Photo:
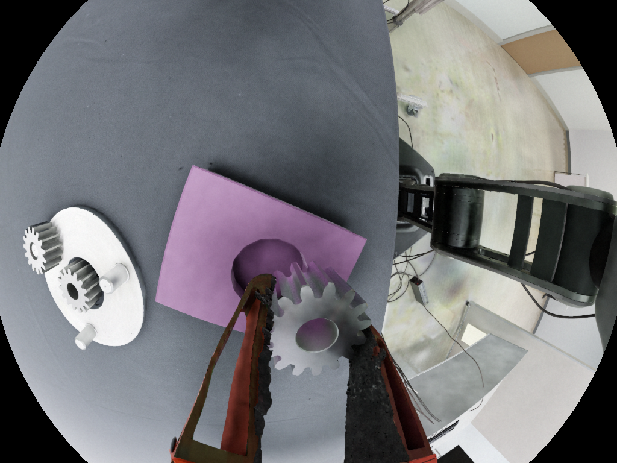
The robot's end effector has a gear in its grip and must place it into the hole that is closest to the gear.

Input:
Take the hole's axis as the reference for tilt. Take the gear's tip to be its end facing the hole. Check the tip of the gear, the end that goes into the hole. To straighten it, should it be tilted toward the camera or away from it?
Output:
Toward the camera

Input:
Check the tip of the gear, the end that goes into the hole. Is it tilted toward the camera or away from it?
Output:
Away from it

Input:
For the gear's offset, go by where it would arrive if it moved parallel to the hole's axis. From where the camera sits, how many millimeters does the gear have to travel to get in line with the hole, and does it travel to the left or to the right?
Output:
12 mm, to the left
